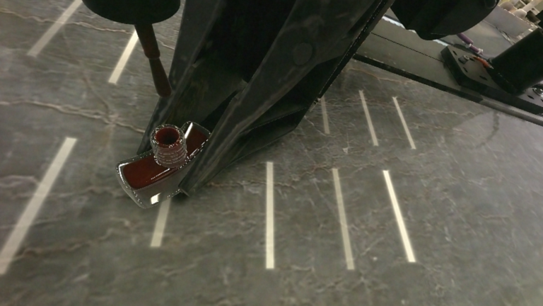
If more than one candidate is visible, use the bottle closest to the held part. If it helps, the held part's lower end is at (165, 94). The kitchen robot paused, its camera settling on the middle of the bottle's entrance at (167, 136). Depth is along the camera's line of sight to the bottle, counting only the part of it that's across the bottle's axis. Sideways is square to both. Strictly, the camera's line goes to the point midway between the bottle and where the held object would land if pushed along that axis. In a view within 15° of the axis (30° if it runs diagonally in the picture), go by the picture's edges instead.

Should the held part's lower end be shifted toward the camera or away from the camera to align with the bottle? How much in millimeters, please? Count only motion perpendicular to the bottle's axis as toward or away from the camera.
toward, 0.6 mm
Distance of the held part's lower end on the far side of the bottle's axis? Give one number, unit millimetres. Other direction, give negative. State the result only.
0.6
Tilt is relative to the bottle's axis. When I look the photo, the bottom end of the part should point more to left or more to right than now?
left
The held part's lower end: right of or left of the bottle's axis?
right
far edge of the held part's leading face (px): (164, 88)
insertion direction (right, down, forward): [-0.31, 0.46, 0.83]
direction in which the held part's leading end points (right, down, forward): [-0.24, 0.42, 0.87]
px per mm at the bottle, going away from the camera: 2.4
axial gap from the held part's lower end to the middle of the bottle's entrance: 21.0 mm
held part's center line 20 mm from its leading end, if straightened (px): (153, 24)
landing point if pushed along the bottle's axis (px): (172, 134)
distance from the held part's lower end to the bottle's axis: 1.7 mm
